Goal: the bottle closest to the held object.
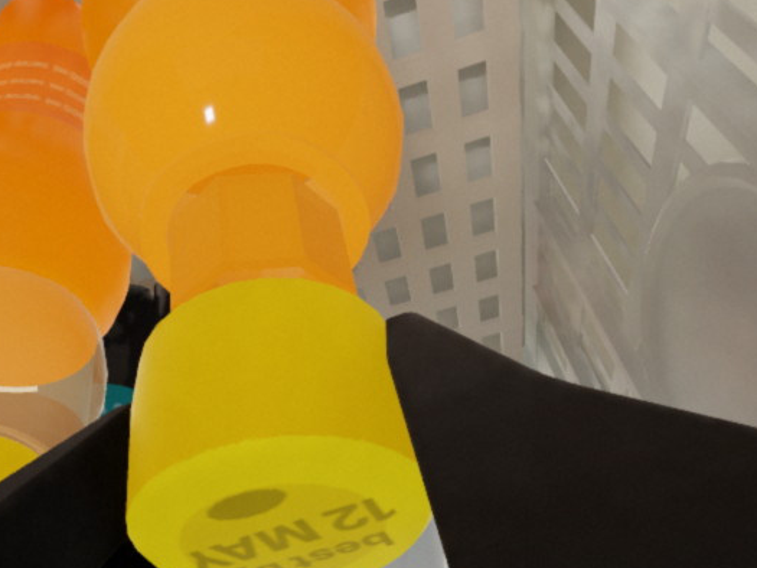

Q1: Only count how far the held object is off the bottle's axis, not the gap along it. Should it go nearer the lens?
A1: No
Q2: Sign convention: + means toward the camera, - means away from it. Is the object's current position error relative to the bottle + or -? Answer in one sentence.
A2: The error is +.
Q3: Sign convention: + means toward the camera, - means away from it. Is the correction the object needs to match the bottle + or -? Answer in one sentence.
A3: The correction is -.
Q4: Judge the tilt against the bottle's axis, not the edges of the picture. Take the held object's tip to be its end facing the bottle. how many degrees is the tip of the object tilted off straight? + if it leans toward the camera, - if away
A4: -3°
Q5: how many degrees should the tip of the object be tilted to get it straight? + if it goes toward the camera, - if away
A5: +3°
